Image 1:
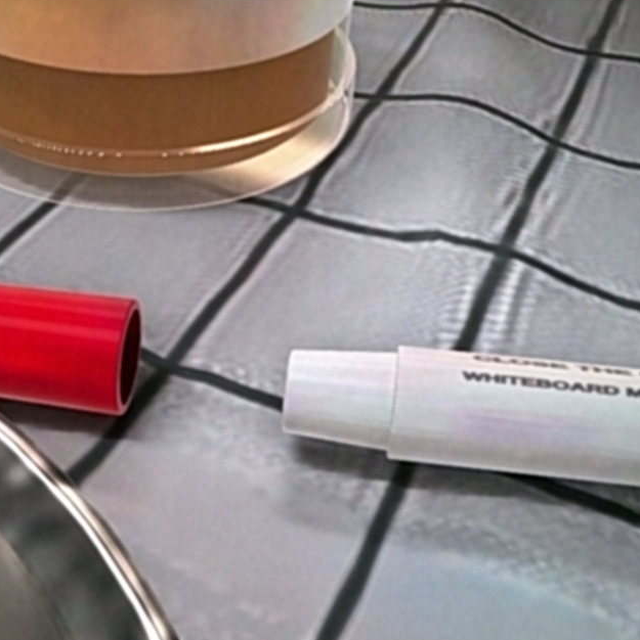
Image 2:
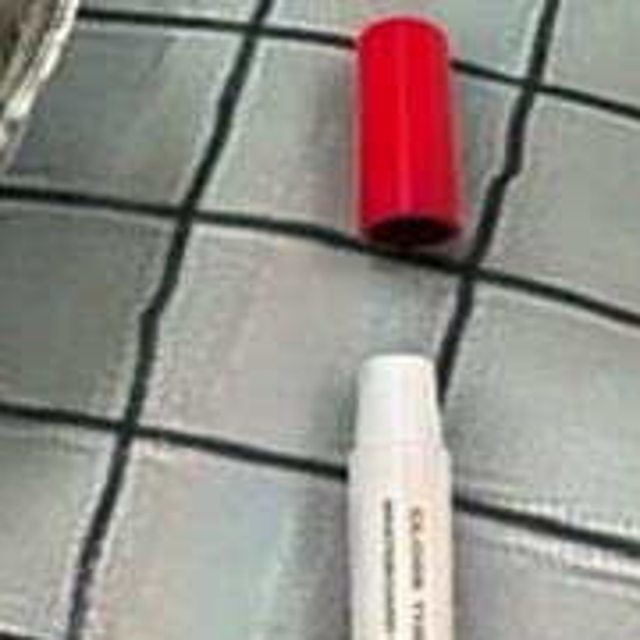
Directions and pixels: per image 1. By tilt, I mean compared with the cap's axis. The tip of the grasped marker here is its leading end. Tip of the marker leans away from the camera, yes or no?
Yes
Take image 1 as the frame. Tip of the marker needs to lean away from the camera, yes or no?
No
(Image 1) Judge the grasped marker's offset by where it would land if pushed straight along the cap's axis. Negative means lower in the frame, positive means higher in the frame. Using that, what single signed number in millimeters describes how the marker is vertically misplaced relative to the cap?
-1.8 mm
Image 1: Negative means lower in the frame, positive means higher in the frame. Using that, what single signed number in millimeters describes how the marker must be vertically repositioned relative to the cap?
+1.8 mm
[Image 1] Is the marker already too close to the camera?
Yes
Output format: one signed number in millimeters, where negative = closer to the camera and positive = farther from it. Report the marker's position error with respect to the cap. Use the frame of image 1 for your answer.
-2.0
